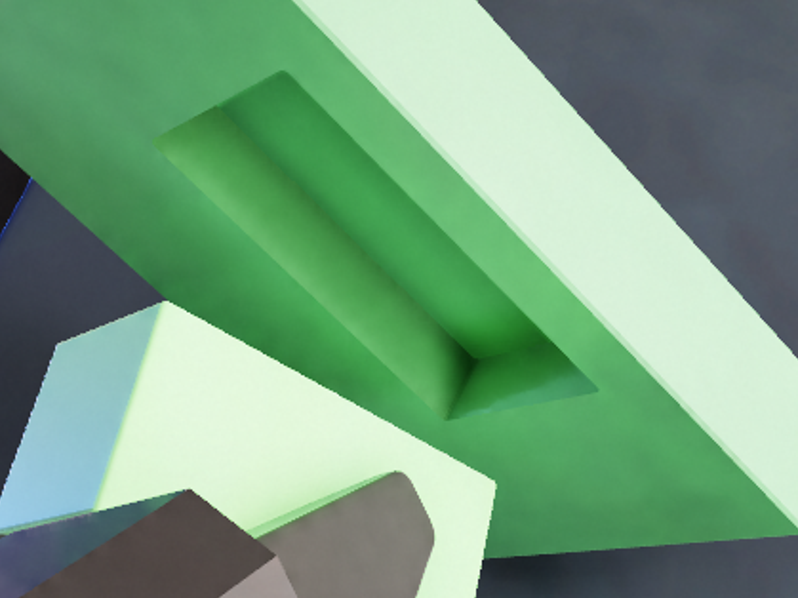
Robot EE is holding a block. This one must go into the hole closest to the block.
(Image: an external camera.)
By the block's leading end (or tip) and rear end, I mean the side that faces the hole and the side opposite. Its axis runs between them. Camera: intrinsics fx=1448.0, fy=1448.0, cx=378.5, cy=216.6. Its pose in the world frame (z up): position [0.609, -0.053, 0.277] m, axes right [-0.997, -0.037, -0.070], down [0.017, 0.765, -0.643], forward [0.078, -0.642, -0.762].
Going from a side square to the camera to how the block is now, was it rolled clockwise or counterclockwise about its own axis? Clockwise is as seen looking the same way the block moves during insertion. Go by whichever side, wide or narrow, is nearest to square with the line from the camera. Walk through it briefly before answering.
Across its leading end, its midline runs from [108, 320] to [433, 493]
Square to the camera, that would run from [78, 357] to [484, 468]
So it's rolled about 32° clockwise
Answer: Clockwise

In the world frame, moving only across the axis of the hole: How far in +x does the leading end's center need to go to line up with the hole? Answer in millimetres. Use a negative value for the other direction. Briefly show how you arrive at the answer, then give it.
Move right ≈ 0.7 mm, along [-0.85, 0.36, -0.38]
Move away from the camera ≈ -12.8 mm, along [0.35, -0.15, -0.93]
x: 0.7 × -0.85 + -12.8 × 0.35 = -5.1 mm
Answer: -5.1

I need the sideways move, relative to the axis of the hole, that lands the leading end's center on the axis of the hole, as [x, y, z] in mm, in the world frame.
[-5.0, 2.1, 11.6]

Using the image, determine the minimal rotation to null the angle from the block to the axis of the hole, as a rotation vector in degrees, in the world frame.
[8, -3, -11]

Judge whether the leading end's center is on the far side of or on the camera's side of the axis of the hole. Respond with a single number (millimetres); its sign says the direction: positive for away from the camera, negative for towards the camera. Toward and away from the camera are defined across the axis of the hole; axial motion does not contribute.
12.8

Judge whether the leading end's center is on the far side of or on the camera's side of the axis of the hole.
Far side

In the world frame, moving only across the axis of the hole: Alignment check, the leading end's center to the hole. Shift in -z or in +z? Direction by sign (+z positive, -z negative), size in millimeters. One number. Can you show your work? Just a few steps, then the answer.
Move right ≈ 0.7 mm, along [-0.85, 0.36, -0.38]
Move away from the camera ≈ -12.8 mm, along [0.35, -0.15, -0.93]
z: 0.7 × -0.38 + -12.8 × -0.93 = 11.6 mm
Answer: 11.6

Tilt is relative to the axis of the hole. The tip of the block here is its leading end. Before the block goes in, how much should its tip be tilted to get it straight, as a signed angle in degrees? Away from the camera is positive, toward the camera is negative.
+4°

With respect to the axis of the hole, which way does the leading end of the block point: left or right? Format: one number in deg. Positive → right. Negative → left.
-14

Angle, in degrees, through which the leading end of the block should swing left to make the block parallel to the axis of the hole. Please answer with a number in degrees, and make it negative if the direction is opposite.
-14

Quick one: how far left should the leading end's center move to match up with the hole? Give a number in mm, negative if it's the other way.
-0.7

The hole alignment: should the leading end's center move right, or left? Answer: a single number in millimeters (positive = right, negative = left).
0.7
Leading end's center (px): [282, 413]
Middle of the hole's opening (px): [373, 265]
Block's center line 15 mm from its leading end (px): [254, 512]
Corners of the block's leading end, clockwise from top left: [56, 341], [165, 297], [499, 481], [373, 503]
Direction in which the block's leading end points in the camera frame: [0.22, -0.84, 0.49]
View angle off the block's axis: 69°
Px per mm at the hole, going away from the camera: 3.8
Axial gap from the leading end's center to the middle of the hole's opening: 21.1 mm
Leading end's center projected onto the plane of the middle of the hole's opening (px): [346, 302]
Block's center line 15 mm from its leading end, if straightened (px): [231, 500]
